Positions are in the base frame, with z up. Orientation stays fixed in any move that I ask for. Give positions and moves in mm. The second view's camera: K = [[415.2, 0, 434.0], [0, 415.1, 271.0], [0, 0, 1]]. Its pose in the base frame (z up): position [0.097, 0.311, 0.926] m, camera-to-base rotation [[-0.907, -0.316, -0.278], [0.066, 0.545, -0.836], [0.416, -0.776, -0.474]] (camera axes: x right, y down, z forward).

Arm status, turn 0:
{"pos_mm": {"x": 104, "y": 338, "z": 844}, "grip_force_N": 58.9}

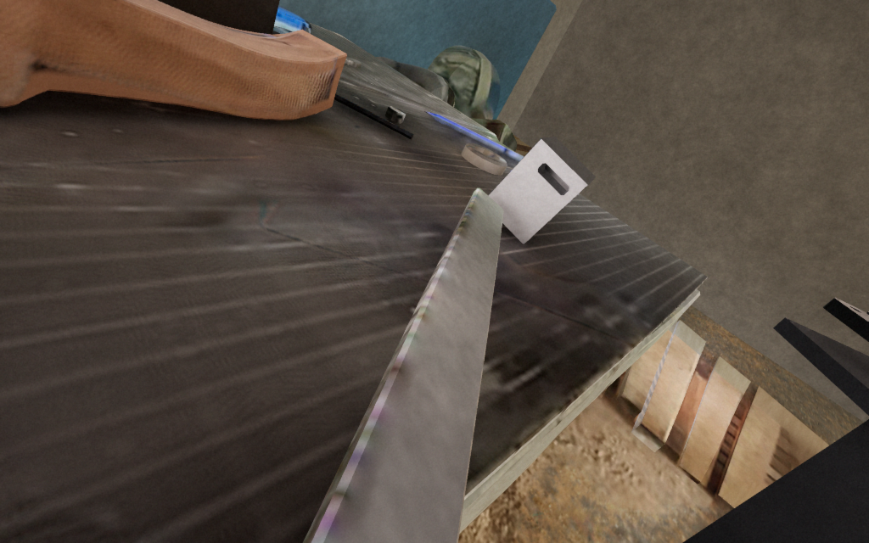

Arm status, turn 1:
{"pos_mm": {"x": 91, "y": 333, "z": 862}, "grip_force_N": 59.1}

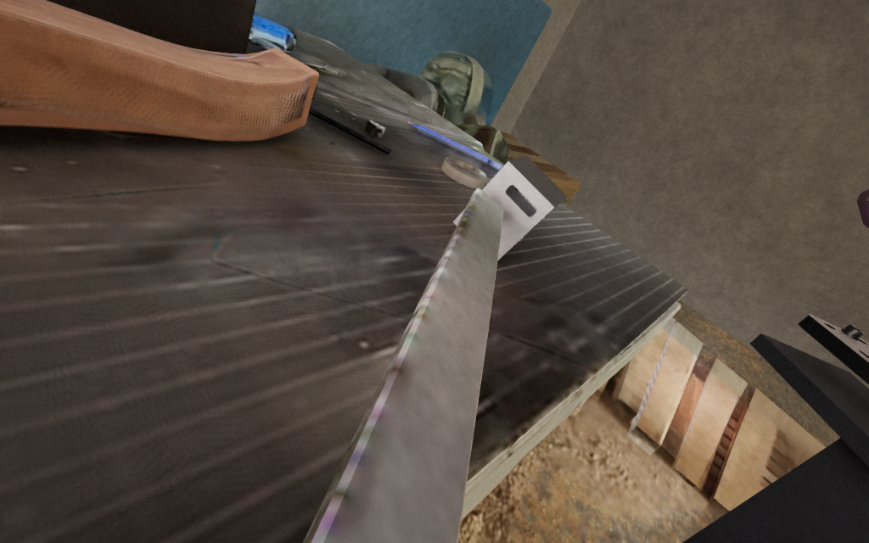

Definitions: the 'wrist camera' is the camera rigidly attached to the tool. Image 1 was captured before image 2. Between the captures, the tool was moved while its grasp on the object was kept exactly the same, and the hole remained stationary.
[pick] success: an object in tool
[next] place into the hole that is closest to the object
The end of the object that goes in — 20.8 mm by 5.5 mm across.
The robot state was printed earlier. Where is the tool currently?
{"x": 91, "y": 333, "z": 862}
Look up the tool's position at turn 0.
{"x": 104, "y": 338, "z": 844}
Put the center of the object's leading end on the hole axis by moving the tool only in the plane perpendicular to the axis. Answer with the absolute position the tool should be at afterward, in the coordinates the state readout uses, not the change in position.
{"x": 79, "y": 340, "z": 869}
